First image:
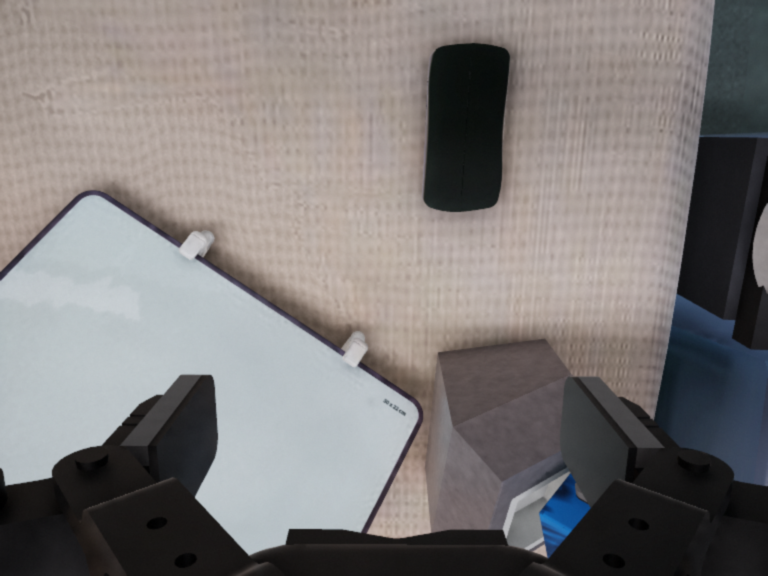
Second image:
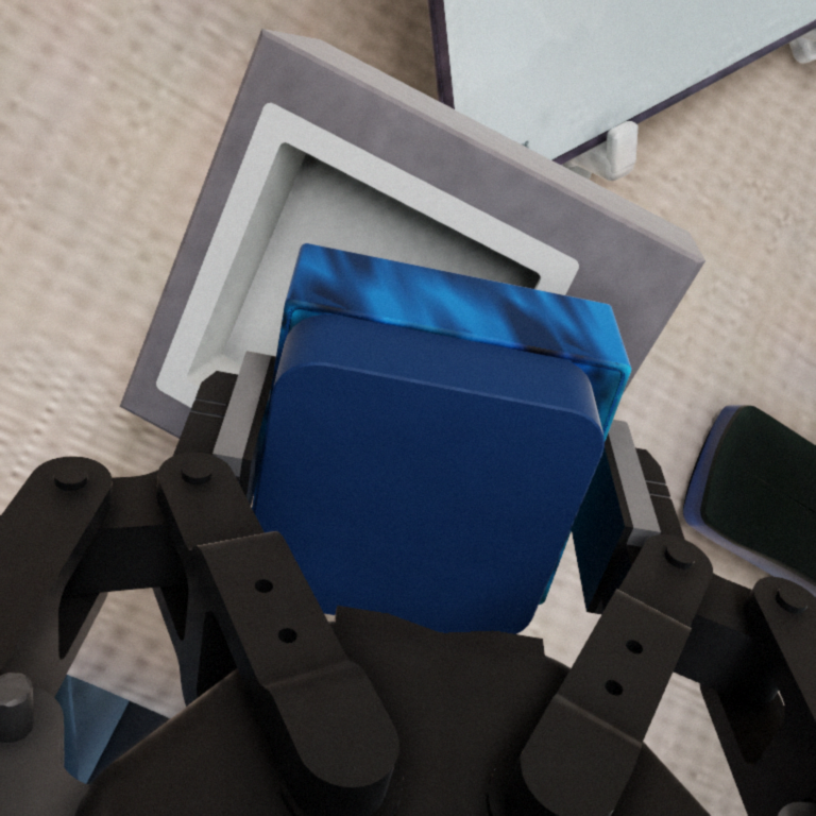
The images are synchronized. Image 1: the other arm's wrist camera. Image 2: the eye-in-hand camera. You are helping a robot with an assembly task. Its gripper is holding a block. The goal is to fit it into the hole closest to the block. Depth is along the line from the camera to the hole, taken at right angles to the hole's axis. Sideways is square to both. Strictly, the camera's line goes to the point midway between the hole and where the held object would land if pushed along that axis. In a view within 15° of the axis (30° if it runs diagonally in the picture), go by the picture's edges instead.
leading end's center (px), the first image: (575, 509)
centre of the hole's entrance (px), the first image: (546, 510)
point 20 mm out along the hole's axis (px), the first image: (569, 535)
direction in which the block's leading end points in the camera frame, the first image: [-0.66, -0.21, 0.72]
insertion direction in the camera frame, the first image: [-0.52, -0.51, 0.68]
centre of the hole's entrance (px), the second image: (357, 335)
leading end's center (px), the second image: (430, 401)
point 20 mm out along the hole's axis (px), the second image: (334, 357)
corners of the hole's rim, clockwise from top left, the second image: (282, 138), (552, 280), (423, 512), (183, 383)
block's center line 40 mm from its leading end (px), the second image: (429, 524)
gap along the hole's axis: 0.018 m
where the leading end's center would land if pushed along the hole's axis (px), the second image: (443, 379)
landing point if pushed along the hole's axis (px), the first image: (554, 488)
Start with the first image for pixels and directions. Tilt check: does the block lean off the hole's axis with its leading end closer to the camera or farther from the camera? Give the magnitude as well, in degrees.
farther, 7°
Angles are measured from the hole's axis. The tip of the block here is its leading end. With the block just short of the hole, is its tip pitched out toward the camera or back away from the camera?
Back away from the camera
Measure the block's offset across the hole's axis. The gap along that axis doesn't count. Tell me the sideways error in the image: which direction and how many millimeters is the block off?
Right, 13 mm
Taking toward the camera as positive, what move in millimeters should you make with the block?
-19 mm
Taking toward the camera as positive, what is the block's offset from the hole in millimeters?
19 mm
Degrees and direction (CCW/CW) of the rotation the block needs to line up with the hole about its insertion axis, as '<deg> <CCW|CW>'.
12 CW
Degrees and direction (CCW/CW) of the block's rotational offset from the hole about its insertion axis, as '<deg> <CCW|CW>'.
12 CCW
